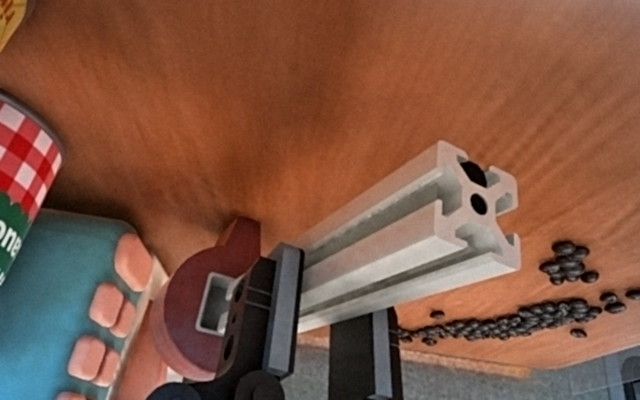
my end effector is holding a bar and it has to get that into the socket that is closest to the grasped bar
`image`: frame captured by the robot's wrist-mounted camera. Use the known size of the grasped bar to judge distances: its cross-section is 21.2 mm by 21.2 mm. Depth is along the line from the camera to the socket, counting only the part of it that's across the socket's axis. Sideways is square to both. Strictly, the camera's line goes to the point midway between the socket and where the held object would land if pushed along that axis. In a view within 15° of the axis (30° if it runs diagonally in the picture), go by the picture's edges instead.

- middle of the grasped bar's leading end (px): (246, 313)
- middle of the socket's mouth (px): (230, 307)
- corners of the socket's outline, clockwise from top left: (212, 275), (259, 288), (249, 339), (198, 327)
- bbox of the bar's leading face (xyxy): [216, 282, 274, 344]
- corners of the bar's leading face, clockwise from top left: (229, 282), (274, 295), (264, 344), (216, 331)
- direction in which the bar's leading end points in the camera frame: [-0.47, 0.36, 0.81]
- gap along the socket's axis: 4.5 mm
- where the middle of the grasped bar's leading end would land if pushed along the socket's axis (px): (243, 314)
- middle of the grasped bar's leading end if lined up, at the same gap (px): (234, 305)
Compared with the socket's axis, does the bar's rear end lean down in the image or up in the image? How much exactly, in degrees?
down, 1°
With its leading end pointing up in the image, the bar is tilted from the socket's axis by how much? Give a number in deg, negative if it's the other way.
1
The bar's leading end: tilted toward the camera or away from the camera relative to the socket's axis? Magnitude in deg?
away, 1°
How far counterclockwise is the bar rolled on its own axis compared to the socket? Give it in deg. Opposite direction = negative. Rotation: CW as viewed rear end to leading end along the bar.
-1
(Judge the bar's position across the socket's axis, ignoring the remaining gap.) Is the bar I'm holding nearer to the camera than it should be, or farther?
It's farther than it should be.
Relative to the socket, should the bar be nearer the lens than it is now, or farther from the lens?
Nearer
